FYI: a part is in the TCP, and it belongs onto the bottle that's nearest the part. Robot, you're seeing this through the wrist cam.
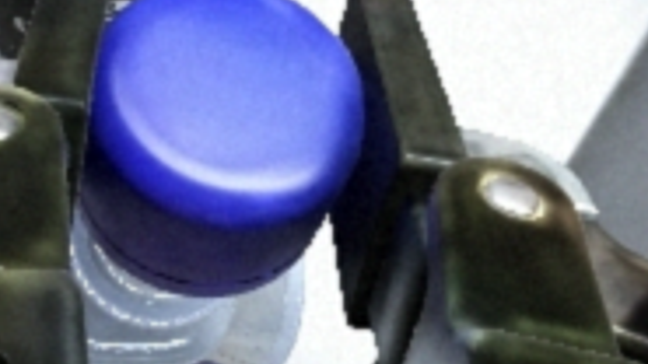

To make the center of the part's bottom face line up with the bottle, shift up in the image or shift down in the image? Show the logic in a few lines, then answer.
Lower end at [199, 173], bottle at [166, 220]
Gap along the axis ≈ 38.4 mm
Pushed straight on, it lands at [175, 204]
Its miss has a component of 15.5 px up in the image
Scale that way ≈ 6.49 px/mm
Offset = 15.5 / 6.49 = 2.4 mm
=> down
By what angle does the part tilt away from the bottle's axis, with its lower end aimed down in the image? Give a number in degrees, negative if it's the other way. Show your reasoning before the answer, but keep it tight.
Lower end at [199, 173]
20 mm back along its center line: [227, 91]
If it were straight, that would be at [217, 148]
The difference has a component of 58.9 px up in the image
At about 9.5 px/mm, that's 58.9 / 9.5 = 6.2 mm
Its tail end leans asin(6.2 / 20) = 18° that way, so its lower end points down in the image
=> 18
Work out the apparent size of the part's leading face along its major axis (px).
259 px
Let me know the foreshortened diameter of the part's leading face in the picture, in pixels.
231 px
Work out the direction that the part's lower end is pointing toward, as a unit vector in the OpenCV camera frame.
[-0.11, 0.55, 0.83]
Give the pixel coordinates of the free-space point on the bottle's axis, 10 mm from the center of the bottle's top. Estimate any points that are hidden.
[171, 214]
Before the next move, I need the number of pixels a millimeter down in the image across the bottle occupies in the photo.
6.5
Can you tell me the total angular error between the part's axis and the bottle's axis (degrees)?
18°
